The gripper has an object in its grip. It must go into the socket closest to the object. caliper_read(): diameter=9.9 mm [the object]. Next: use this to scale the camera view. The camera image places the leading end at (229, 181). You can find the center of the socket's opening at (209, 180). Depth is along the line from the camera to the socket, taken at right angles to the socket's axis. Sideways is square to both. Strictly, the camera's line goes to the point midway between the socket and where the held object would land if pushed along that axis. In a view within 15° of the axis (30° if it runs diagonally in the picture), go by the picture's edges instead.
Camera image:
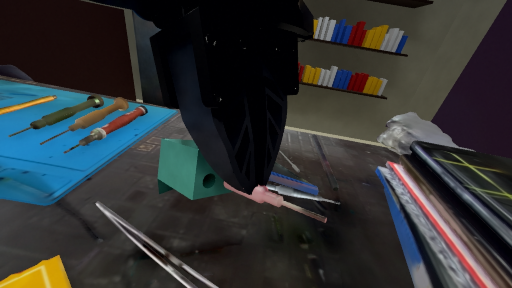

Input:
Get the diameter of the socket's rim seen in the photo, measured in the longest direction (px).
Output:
16 px
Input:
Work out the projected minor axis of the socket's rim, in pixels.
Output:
12 px
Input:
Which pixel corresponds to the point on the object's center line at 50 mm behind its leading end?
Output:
(296, 208)
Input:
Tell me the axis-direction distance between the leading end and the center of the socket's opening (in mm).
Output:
17 mm
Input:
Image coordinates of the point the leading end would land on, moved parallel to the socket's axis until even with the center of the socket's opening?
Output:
(213, 174)
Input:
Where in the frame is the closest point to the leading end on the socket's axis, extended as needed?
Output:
(224, 188)
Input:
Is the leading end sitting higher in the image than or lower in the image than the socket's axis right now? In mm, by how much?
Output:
higher, 5 mm
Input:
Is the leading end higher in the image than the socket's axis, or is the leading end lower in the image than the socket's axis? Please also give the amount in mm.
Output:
higher, 5 mm
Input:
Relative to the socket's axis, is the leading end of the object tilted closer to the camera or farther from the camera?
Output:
closer
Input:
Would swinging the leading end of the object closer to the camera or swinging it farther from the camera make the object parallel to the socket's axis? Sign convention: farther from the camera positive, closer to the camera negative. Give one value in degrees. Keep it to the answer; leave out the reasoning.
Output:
2
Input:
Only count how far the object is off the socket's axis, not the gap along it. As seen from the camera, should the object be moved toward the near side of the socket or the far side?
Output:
near
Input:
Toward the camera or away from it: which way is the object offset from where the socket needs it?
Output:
Away
